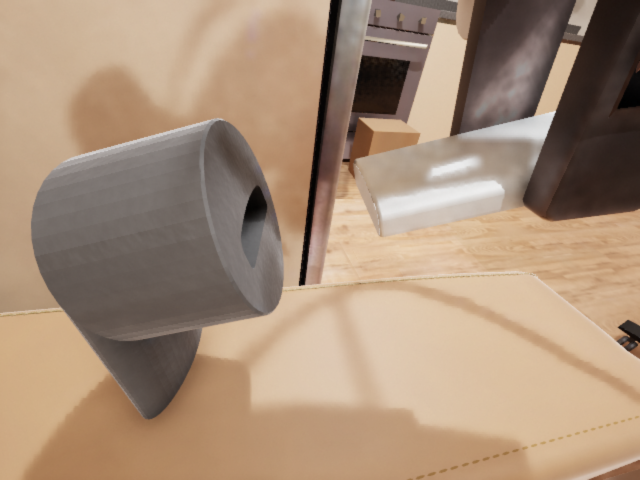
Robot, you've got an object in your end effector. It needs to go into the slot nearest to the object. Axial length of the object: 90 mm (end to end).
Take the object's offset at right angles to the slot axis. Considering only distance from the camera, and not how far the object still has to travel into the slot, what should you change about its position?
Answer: Move it farther from the camera
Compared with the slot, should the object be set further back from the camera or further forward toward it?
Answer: Further back
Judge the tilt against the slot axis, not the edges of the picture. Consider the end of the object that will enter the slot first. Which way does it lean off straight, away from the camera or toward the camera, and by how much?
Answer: Toward the camera, 2°
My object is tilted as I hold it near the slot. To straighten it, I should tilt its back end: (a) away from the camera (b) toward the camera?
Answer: b
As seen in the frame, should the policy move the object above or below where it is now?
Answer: Below
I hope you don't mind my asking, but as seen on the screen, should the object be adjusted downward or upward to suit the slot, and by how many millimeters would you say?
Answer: Downward, 1 mm
